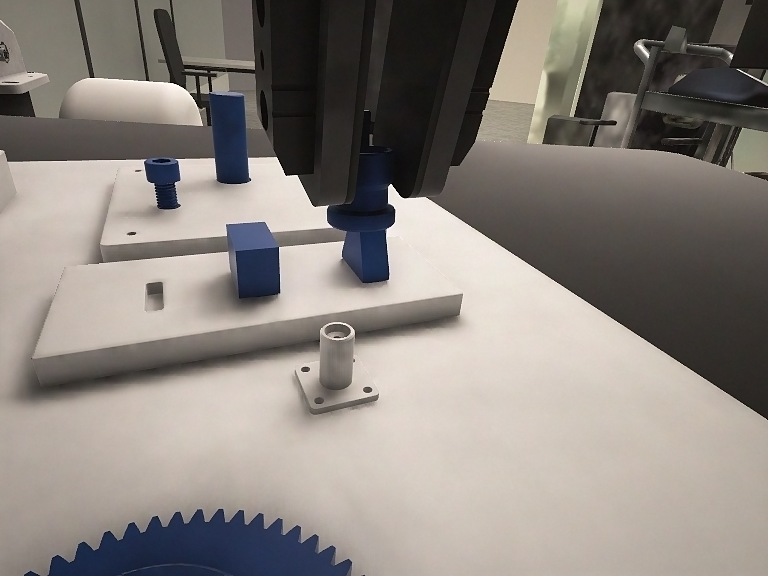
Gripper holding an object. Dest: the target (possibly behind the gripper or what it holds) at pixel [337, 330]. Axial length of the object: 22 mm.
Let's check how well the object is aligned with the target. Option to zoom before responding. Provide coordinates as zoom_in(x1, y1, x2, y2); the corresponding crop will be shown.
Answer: zoom_in(220, 70, 570, 420)
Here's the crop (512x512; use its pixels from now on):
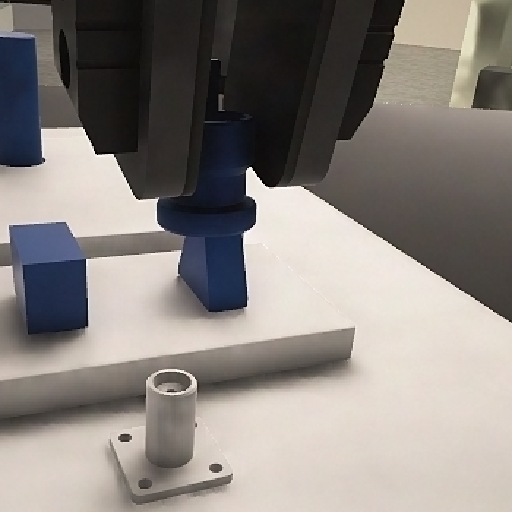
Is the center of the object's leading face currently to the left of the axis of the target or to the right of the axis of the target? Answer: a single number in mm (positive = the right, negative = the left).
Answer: 4
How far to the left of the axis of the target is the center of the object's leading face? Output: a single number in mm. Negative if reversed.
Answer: -4
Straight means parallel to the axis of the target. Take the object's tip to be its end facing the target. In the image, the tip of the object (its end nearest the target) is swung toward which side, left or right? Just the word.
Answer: right
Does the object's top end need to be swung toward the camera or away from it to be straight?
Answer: The top end needs to be swung toward the camera.
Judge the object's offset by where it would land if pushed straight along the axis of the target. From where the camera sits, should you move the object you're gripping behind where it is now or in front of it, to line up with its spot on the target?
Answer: In front
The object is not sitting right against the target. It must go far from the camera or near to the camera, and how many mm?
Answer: Near to the camera, by 1 mm.
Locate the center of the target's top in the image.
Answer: (171, 381)
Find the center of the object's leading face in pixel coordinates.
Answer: (206, 223)
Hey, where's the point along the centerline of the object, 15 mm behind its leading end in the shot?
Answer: (206, 117)
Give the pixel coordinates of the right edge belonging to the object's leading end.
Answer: (256, 223)
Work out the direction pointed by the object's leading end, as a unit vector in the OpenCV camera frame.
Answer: [-0.02, 0.91, 0.41]
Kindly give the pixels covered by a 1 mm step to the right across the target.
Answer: 6.2
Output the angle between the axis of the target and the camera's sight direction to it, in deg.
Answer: 56 deg
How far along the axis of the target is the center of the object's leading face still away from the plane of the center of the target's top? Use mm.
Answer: 27 mm
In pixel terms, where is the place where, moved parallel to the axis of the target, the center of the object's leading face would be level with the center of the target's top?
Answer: (197, 377)
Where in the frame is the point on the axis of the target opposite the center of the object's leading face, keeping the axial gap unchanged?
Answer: (177, 225)
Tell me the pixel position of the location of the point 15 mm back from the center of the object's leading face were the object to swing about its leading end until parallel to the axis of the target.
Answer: (212, 119)
